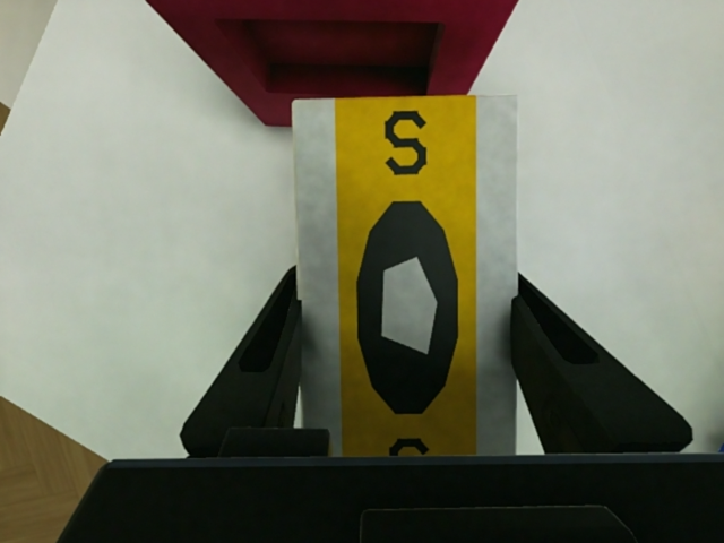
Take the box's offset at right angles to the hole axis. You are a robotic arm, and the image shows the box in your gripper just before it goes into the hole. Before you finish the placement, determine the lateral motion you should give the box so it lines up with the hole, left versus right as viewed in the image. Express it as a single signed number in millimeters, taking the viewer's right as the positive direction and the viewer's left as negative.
-24 mm

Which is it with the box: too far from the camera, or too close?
Too close to the camera, 5 mm.

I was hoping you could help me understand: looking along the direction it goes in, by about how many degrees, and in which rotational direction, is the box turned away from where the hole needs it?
3.0° clockwise

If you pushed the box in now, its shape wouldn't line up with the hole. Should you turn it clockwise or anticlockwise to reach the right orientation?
Turn it anticlockwise.

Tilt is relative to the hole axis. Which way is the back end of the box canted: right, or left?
It's canted right.
